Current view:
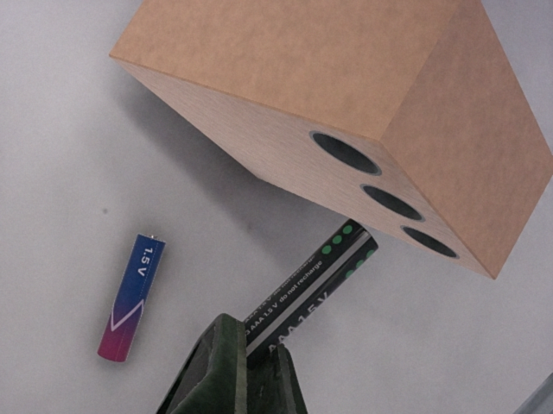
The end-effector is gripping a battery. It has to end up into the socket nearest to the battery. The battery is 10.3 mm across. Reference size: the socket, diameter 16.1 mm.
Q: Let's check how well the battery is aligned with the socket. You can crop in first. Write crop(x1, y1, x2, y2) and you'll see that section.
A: crop(190, 134, 470, 414)
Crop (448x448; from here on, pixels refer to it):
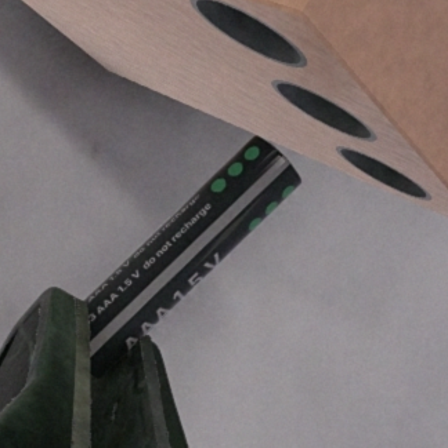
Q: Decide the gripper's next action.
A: Tilt the battery's rear end 16 degrees right, pivoting on its leading end. Move the battery 2 mm right. Then guide it straight in.
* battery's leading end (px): [280, 157]
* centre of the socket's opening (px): [323, 111]
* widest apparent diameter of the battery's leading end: 67 px
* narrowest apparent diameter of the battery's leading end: 10 px
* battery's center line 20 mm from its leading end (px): [187, 247]
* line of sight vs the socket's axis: 78 degrees
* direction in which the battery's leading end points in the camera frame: [0.72, -0.69, 0.09]
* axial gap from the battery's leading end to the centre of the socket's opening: 9 mm
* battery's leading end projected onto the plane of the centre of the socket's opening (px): [309, 106]
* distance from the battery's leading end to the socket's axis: 3 mm
